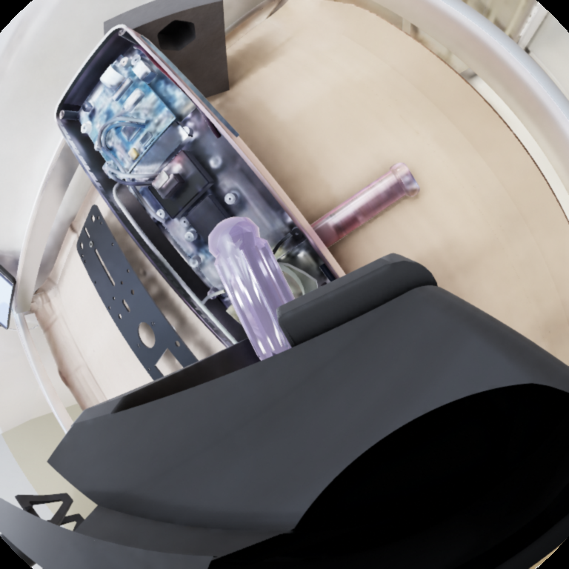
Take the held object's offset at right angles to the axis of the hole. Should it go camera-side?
No.
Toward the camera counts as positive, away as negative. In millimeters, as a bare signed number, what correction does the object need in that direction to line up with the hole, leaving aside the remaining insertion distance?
-9.5
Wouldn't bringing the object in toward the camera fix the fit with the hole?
No
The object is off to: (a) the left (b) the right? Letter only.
a
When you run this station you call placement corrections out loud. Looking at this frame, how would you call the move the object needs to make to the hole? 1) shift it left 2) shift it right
2
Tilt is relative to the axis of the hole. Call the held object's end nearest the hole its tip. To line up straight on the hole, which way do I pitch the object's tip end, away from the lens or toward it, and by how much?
Toward the lens, 2°
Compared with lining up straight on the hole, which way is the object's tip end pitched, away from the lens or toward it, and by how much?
Away from the lens, 2°
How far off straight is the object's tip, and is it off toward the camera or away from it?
2°, away from the camera
